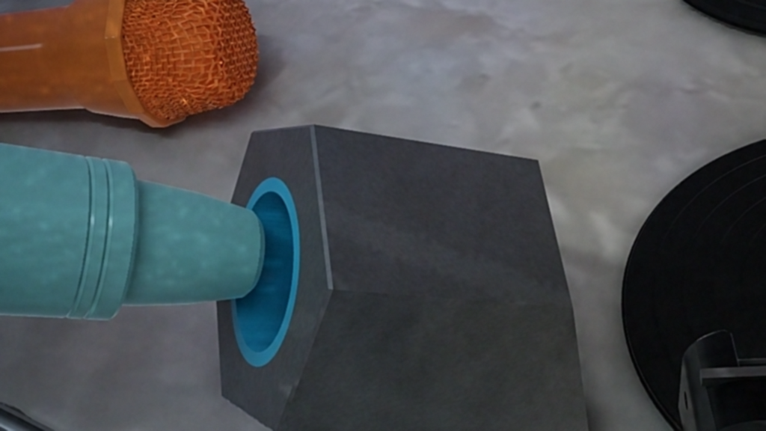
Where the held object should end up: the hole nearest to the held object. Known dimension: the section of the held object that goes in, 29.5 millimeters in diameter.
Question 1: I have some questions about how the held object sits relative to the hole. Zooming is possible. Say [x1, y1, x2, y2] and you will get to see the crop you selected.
[0, 31, 400, 431]
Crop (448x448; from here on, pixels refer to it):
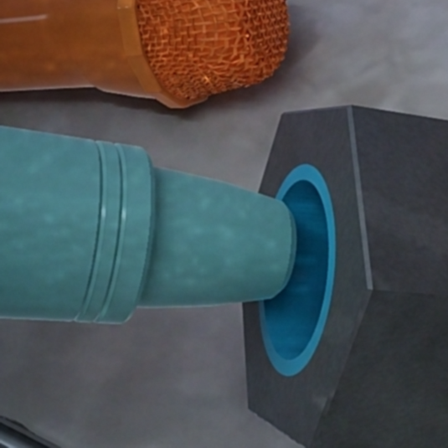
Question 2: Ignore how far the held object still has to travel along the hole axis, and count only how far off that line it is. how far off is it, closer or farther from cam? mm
farther, 2.2 mm
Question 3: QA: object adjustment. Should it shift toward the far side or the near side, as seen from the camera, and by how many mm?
Near side, 2.2 mm
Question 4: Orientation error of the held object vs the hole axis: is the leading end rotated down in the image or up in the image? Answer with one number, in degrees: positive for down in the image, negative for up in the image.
1
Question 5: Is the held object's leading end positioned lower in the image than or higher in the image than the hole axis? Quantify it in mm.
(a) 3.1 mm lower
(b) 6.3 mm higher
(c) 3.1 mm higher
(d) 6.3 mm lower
c
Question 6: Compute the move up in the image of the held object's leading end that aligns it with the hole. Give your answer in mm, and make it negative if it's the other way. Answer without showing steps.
-3.1
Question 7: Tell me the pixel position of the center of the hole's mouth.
(293, 269)
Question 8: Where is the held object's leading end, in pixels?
(281, 250)
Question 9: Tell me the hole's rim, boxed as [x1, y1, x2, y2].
[263, 179, 328, 359]
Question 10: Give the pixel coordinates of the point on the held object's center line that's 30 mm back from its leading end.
(108, 232)
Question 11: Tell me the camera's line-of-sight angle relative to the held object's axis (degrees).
70 degrees
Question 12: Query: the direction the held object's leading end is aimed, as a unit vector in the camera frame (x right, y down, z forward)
[0.89, 0.11, 0.45]
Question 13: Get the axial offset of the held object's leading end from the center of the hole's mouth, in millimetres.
1.8 mm
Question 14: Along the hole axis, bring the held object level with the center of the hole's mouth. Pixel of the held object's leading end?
(291, 251)
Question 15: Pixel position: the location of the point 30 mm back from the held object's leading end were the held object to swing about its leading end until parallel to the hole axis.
(108, 234)
